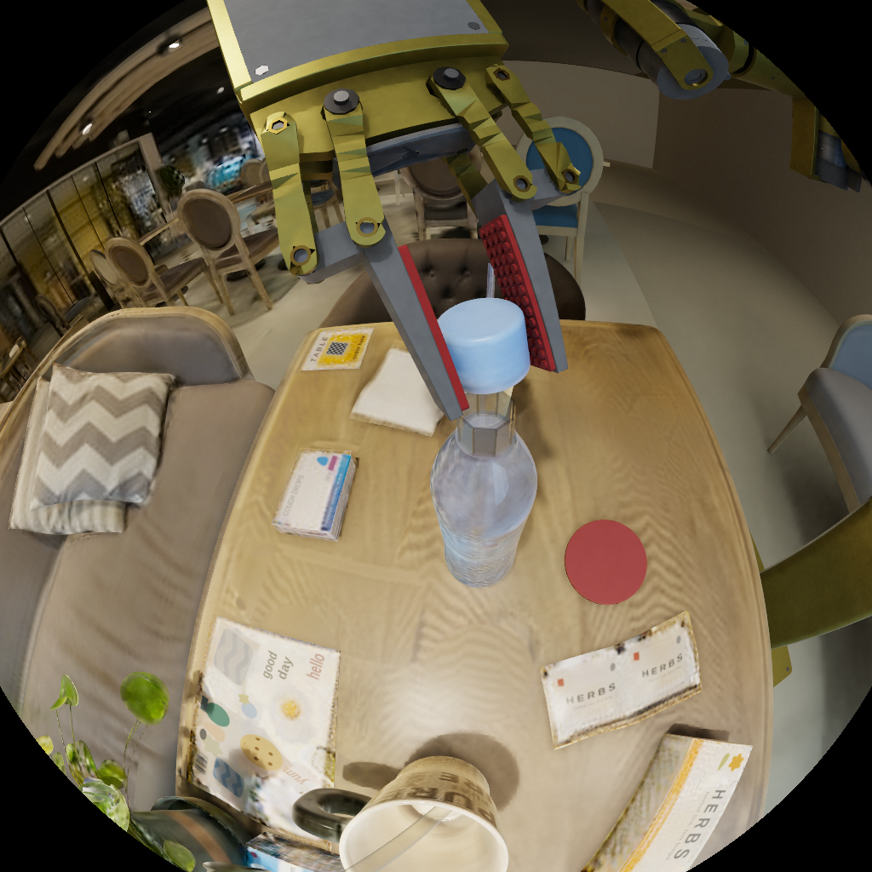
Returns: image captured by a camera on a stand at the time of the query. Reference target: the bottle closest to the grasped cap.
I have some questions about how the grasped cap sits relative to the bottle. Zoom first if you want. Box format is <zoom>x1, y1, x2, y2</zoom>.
<zoom>420, 280, 590, 450</zoom>
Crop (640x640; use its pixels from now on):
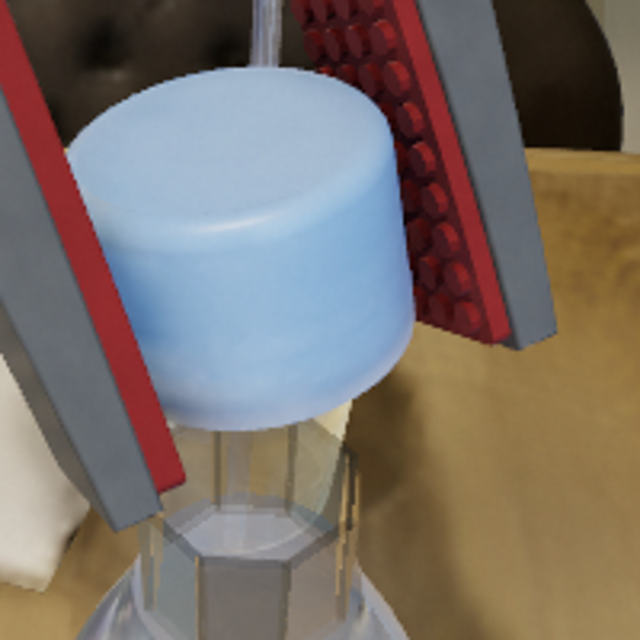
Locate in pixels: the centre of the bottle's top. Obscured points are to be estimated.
[250, 481]
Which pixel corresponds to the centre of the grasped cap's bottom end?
[256, 330]
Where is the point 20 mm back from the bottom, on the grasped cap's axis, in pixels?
[223, 159]
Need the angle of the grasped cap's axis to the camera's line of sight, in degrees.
53°
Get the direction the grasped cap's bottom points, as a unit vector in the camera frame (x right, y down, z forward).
[0.24, 0.65, 0.72]
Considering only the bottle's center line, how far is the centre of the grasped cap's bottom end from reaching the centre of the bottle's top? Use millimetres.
22.6 mm
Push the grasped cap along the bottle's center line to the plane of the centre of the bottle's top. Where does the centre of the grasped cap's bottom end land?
[253, 481]
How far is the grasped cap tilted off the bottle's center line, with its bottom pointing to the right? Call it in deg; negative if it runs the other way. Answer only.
9
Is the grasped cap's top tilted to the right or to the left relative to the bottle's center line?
Left
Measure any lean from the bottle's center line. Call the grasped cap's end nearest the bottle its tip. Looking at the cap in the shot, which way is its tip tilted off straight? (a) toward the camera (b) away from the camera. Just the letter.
a
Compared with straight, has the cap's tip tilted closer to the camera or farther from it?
Closer to the camera.
